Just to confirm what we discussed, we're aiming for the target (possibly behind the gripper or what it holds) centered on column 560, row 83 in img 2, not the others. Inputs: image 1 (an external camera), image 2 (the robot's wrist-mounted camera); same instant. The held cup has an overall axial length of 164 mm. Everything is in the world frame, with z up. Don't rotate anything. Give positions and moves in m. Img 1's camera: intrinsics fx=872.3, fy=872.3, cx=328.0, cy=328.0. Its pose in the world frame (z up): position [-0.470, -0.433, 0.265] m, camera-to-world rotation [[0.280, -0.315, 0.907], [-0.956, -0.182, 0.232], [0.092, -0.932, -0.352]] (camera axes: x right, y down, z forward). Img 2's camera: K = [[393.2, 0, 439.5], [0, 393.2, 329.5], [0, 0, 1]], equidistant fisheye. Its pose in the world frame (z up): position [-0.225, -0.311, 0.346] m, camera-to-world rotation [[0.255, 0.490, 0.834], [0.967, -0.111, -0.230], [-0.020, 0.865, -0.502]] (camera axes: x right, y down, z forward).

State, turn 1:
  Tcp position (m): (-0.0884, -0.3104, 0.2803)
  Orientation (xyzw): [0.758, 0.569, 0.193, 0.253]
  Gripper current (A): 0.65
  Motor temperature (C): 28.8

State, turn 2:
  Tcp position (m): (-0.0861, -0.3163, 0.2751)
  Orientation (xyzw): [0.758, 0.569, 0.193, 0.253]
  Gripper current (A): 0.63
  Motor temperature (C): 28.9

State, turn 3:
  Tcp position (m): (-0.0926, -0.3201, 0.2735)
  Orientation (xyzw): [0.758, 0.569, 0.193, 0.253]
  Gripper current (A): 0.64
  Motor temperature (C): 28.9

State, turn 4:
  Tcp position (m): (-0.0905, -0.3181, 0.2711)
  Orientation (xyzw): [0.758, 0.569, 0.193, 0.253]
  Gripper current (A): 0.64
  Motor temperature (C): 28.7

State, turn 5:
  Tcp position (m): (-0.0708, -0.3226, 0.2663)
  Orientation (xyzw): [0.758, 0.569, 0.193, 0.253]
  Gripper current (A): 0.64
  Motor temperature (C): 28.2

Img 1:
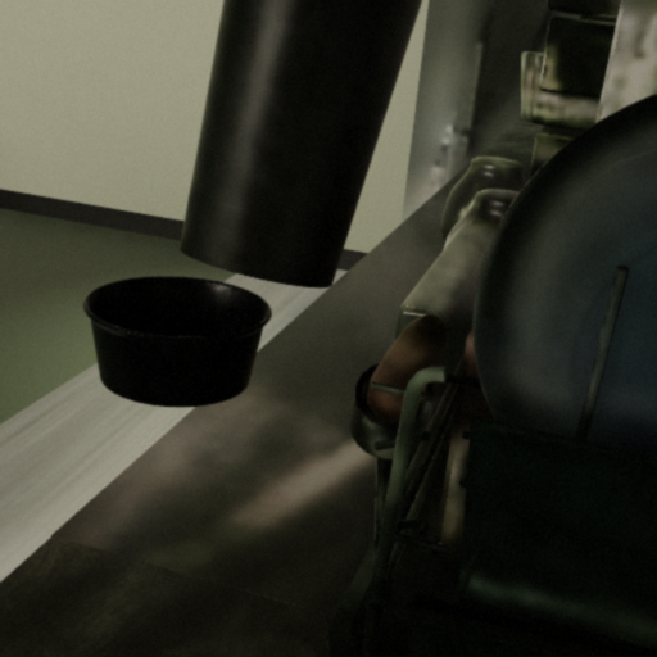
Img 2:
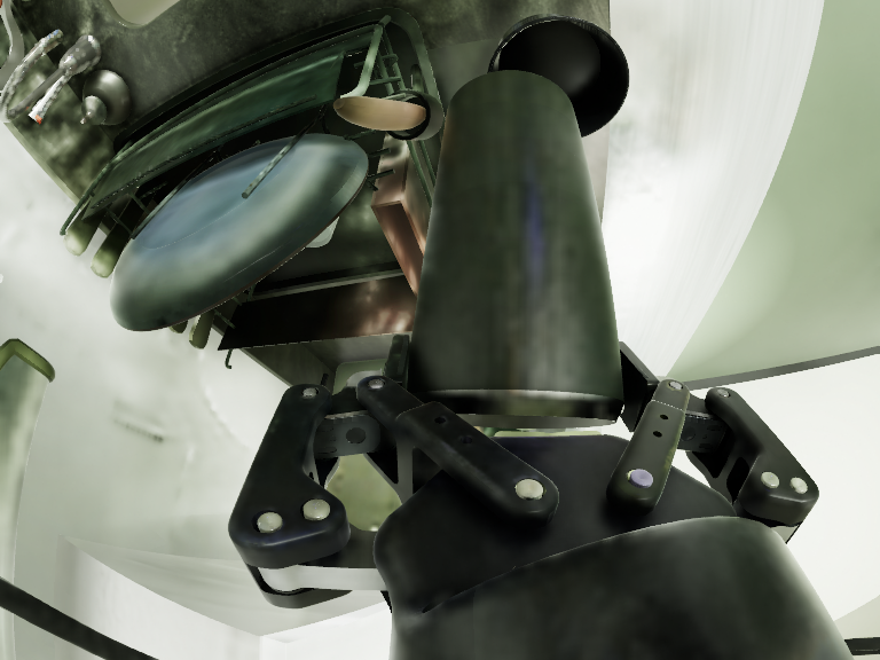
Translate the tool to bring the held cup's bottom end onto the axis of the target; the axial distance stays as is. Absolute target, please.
(-0.0791, -0.2891, 0.2663)
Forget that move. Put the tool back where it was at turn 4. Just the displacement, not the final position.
(-0.0197, 0.0045, 0.0048)
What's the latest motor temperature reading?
28.2 C
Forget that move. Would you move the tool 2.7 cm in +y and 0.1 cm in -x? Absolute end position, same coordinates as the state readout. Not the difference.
(-0.0718, -0.2956, 0.2663)
